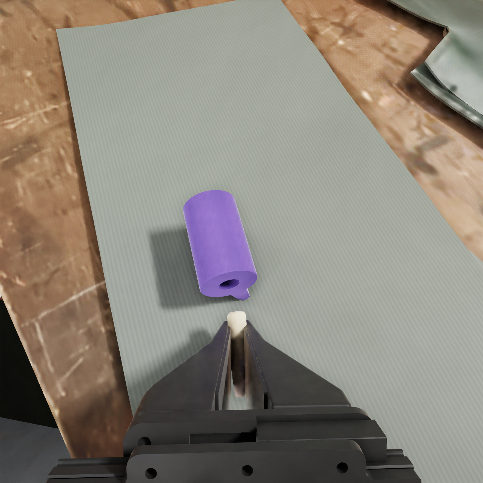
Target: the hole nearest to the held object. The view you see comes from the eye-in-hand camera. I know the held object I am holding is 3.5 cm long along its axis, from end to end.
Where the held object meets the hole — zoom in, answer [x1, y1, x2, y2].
[150, 240, 320, 410]
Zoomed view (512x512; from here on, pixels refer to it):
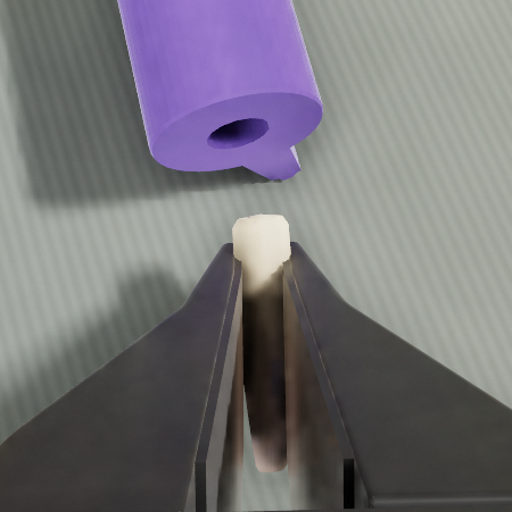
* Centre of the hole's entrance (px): [238, 134]
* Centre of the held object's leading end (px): [259, 214]
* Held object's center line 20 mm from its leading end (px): [269, 357]
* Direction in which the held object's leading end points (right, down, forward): [-0.07, -0.97, 0.22]
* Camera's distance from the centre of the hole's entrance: 18.1 cm
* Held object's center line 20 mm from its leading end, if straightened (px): [294, 349]
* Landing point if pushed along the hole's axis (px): [238, 132]
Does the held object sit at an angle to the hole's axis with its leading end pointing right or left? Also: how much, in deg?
11° right
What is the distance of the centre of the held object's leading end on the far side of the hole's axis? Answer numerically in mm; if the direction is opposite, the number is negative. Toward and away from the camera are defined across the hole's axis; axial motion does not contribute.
-0.5
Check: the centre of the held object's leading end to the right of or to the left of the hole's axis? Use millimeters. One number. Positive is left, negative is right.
-0.2
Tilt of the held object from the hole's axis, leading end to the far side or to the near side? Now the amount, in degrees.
16° to the near side
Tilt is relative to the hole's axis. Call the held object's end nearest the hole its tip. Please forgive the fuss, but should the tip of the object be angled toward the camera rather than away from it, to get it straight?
No
